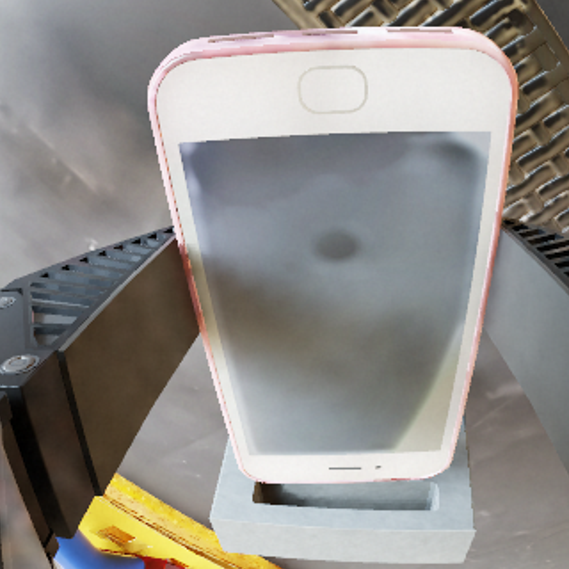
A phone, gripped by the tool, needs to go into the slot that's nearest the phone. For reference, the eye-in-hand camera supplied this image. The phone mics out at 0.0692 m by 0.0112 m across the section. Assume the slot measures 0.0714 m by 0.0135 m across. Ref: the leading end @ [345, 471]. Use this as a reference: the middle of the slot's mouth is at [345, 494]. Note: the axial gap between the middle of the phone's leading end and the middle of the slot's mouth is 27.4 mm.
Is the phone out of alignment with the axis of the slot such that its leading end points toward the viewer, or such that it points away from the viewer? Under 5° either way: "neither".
neither
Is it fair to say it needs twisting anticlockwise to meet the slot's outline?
No
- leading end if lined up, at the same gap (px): [344, 454]
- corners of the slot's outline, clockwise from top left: [256, 474], [438, 481], [439, 510], [251, 503]
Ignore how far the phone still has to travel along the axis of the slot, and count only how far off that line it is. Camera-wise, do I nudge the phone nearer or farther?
farther
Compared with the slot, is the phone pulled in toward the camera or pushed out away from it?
Pulled in
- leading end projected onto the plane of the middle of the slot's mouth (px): [346, 509]
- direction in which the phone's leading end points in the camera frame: [0.06, 0.78, 0.63]
